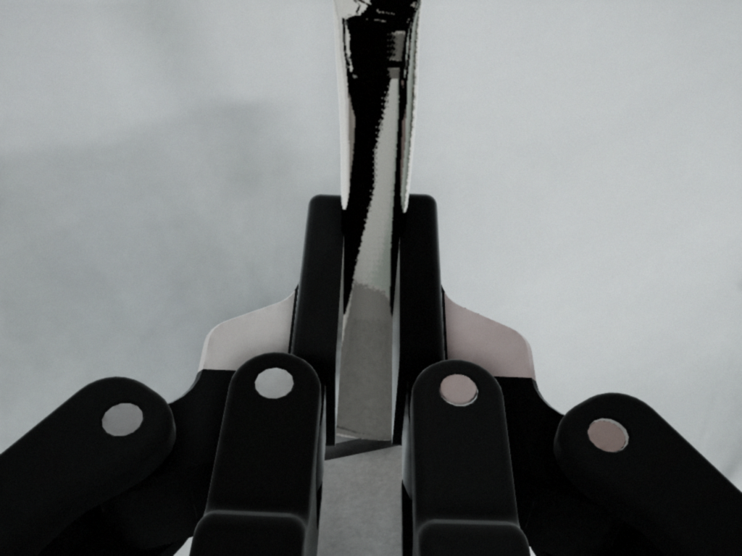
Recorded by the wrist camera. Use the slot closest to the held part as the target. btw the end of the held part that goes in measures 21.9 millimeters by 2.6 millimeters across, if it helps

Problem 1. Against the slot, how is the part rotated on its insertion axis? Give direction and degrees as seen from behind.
Clockwise 16.8°
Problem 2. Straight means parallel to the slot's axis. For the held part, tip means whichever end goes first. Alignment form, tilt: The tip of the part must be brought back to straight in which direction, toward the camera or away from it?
The tip must be brought back 19.1° toward the camera.
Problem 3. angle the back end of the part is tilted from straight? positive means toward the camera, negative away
+19.1°
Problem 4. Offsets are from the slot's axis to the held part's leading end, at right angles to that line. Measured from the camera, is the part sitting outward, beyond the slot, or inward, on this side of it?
Outward
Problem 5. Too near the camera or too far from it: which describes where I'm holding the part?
Too far from it.
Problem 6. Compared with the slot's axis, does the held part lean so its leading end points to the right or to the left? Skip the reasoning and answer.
Left
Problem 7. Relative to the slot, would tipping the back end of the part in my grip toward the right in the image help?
No
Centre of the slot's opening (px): (366, 444)
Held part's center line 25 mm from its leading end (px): (356, 379)
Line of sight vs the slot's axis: 44.5°
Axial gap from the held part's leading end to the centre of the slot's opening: 3 mm
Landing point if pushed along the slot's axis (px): (356, 443)
